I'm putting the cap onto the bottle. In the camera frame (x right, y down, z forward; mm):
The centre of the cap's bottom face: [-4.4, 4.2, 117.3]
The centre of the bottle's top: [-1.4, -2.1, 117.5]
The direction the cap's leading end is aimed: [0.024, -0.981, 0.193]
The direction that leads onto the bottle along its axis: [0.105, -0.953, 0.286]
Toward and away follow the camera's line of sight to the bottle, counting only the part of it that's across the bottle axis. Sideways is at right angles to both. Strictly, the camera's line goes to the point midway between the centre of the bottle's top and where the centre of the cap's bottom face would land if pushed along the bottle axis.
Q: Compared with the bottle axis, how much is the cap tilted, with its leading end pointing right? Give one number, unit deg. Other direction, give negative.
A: -5
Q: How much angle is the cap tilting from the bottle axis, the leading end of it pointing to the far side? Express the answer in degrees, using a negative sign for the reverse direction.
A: -5
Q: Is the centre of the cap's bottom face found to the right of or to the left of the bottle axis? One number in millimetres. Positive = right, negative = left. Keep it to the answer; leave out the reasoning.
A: -2.2
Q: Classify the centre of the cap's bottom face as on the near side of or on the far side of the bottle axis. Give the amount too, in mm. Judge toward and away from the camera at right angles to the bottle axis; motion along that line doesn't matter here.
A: far side, 1.7 mm
